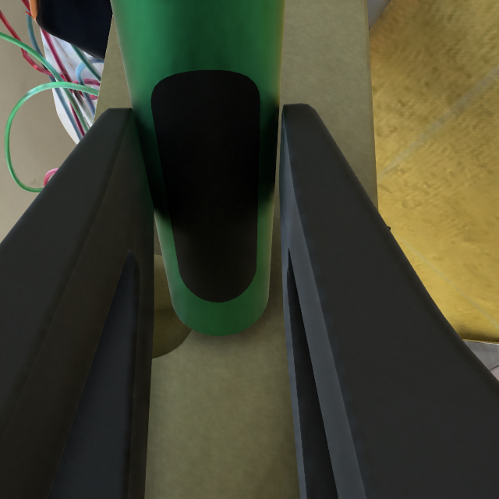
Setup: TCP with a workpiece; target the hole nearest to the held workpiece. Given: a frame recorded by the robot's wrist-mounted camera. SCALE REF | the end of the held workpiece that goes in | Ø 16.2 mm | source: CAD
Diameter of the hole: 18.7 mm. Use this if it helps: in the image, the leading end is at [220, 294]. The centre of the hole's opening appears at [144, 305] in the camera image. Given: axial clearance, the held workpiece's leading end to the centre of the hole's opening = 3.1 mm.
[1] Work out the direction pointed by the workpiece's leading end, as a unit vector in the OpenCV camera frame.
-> [0.00, 0.59, 0.81]

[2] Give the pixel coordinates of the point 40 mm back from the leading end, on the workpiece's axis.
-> [206, 103]

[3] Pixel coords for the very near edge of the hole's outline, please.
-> [157, 357]

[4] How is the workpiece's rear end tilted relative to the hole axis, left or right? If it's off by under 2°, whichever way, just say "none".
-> Right

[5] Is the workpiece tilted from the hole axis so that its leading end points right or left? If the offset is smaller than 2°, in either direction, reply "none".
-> Left

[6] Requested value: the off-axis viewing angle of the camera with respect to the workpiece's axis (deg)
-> 31.6°

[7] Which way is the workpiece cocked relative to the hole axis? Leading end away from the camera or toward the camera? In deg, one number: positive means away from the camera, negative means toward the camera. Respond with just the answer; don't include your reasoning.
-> -11.8

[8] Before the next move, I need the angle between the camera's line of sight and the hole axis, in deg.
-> 20.5°

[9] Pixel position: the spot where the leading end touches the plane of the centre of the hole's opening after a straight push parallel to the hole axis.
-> [220, 300]
